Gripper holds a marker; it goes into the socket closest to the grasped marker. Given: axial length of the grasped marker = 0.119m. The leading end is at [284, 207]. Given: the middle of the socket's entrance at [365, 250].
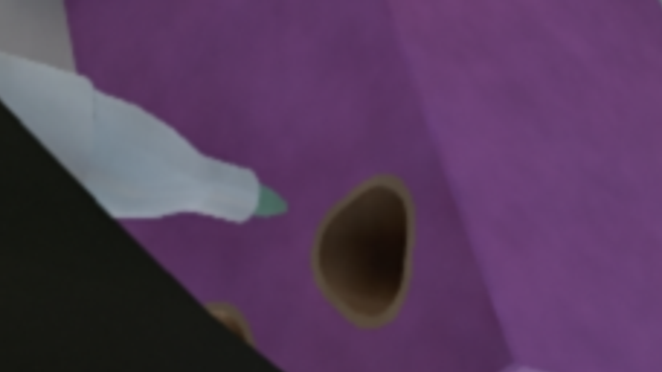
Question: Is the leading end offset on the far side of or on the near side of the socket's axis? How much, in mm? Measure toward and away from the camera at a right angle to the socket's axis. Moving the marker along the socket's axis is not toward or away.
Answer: 4 mm to the near side
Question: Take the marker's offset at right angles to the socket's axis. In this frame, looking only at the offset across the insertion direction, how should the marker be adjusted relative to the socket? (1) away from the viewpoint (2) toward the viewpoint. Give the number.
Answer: 1
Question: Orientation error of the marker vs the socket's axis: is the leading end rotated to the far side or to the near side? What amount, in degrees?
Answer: 0 degrees
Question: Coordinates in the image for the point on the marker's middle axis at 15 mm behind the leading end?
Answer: [155, 171]
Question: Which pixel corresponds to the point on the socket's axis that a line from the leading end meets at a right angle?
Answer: [256, 220]
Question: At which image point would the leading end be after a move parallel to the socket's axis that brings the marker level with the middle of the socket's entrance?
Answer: [394, 238]
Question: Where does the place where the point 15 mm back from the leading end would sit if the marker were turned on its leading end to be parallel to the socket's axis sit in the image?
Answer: [156, 170]
